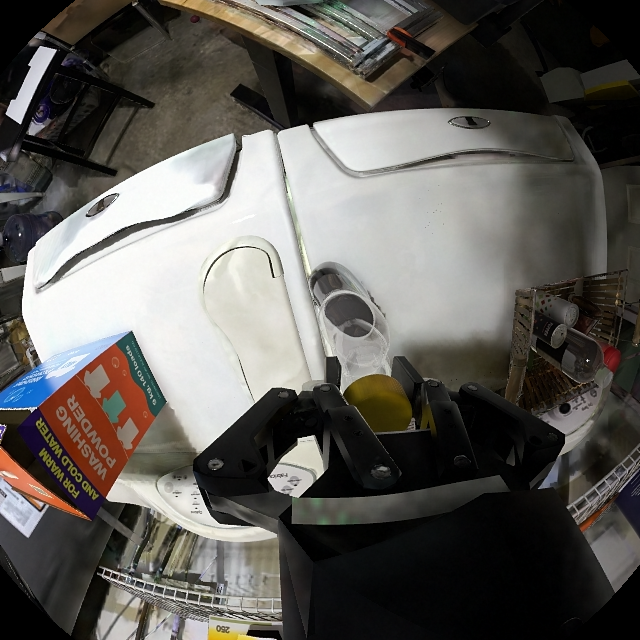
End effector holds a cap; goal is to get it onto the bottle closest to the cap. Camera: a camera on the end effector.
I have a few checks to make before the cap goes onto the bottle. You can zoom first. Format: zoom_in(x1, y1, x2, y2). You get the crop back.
zoom_in(290, 300, 450, 460)
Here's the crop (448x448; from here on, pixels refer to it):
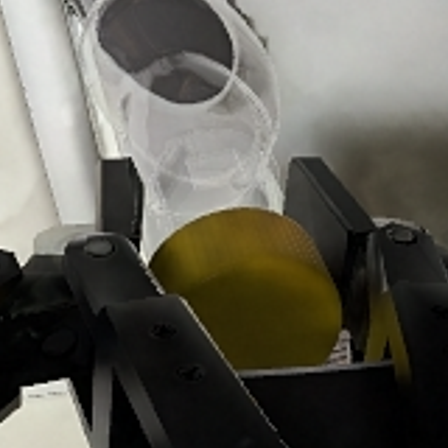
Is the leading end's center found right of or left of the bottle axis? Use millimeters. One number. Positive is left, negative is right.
+2.8
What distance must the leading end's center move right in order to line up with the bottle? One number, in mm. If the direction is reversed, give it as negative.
+2.8
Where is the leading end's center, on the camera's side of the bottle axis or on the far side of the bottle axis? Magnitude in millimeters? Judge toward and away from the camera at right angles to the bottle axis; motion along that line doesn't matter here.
camera's side, 8.7 mm
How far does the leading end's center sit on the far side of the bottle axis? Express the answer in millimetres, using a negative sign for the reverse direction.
-8.7
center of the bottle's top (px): (228, 231)
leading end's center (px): (231, 285)
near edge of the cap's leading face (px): (207, 212)
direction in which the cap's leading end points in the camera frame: [-0.02, -0.32, 0.95]
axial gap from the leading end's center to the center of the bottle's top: 29.6 mm
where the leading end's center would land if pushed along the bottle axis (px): (206, 205)
